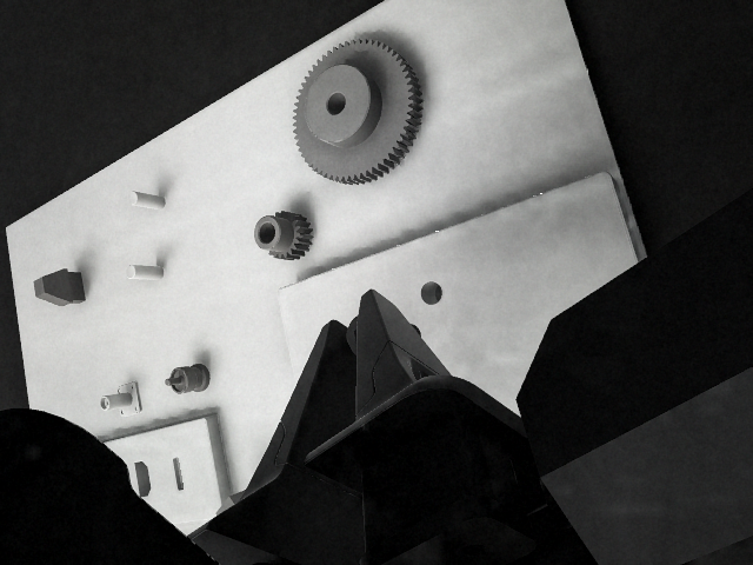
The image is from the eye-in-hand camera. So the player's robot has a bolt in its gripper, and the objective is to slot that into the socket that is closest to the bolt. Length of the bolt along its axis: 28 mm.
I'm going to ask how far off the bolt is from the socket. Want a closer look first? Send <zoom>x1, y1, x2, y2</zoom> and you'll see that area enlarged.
<zoom>360, 210, 520, 370</zoom>
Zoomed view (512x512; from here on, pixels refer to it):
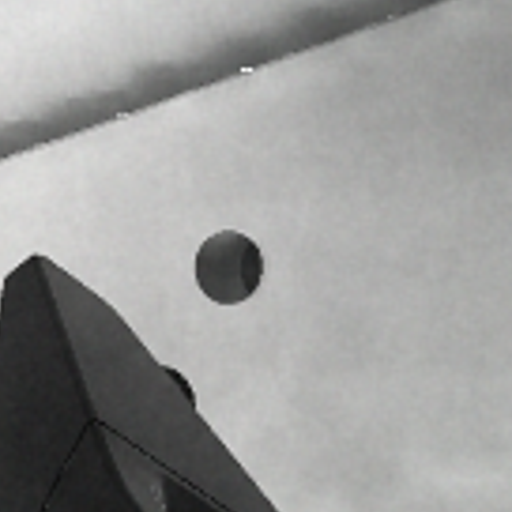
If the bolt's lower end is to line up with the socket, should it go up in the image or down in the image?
up
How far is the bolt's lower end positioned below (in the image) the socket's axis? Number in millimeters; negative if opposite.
15.1
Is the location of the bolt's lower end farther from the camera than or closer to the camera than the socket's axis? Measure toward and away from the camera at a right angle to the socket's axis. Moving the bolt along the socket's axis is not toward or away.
closer
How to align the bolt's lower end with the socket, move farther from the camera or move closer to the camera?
farther
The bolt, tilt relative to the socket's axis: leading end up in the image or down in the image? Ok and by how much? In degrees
Hard to tell from this view: probably between 13 degrees up and 20 degrees down. A closer look or another angle would help.
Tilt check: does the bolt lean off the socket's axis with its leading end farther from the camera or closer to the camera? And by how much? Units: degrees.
Can't tell exactly from this view: probably between 26 degrees closer and 7 degrees farther. I'd look again from closer, or from another side.
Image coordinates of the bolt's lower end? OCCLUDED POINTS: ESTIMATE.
(160, 405)
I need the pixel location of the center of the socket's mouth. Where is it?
(227, 266)
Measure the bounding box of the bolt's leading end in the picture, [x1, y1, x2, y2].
[124, 364, 196, 445]
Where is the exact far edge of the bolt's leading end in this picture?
(123, 405)
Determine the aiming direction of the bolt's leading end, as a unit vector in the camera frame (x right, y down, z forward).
[0.50, 0.09, 0.86]
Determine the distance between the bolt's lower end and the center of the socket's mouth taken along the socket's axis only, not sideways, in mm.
41.4 mm
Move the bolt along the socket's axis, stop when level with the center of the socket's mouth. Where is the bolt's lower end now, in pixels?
(312, 387)
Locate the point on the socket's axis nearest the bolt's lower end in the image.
(65, 261)
